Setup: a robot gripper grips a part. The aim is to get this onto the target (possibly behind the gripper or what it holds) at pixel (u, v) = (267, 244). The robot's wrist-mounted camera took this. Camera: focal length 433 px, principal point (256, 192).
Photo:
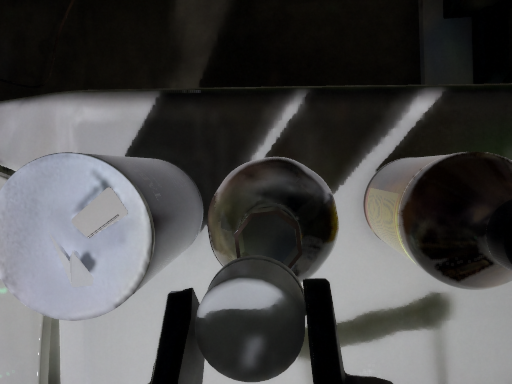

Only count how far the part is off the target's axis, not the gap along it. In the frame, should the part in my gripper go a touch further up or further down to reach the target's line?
up
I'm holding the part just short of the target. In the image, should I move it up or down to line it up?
up
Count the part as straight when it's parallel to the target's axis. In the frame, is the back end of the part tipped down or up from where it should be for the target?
down
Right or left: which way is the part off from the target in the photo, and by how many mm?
Left, 3 mm
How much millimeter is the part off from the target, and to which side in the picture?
3 mm to the left
